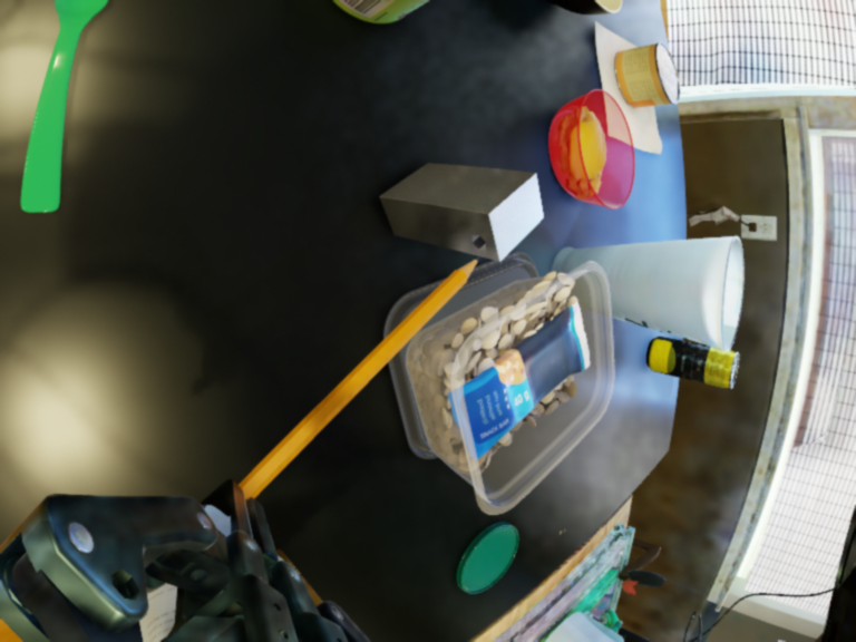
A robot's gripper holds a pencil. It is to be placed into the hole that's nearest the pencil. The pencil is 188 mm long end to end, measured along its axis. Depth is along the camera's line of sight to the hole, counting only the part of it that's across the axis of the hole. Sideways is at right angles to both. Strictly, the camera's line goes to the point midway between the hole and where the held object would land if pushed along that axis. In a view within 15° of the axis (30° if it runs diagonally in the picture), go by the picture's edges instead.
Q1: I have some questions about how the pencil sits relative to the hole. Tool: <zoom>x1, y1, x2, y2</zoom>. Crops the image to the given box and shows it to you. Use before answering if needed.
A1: <zoom>420, 210, 550, 340</zoom>
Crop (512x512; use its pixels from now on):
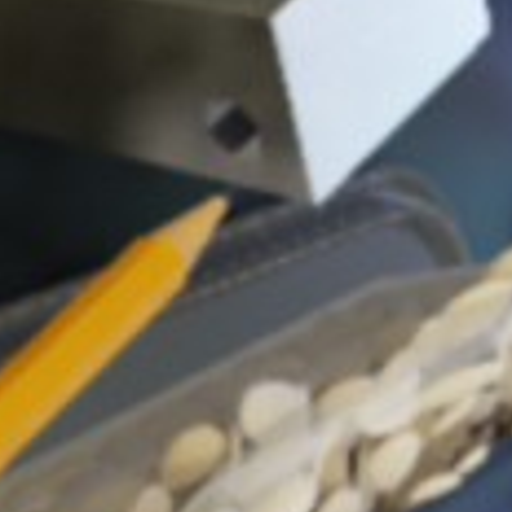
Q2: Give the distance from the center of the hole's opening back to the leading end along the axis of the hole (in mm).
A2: 14 mm
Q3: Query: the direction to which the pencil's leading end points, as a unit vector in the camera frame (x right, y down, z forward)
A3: [0.62, -0.63, 0.47]
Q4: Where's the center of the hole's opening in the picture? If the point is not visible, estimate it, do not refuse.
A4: (232, 129)
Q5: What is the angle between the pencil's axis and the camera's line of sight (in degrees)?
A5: 51°
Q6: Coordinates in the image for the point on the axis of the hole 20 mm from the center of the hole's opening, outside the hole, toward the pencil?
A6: (143, 210)
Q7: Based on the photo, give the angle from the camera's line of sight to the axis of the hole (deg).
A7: 53°
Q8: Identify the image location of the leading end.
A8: (233, 189)
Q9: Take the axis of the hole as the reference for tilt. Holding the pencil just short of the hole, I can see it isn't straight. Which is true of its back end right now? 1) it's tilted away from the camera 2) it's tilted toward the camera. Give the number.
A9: 2
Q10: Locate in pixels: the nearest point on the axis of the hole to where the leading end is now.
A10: (173, 183)
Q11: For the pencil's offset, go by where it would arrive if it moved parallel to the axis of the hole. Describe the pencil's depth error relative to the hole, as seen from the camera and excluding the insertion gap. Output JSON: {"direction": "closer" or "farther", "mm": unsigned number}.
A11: {"direction": "closer", "mm": 9}
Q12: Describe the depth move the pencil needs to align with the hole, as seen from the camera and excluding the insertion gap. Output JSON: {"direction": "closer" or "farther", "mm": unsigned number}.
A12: {"direction": "farther", "mm": 9}
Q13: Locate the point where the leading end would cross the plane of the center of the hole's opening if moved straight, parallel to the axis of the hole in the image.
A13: (293, 133)
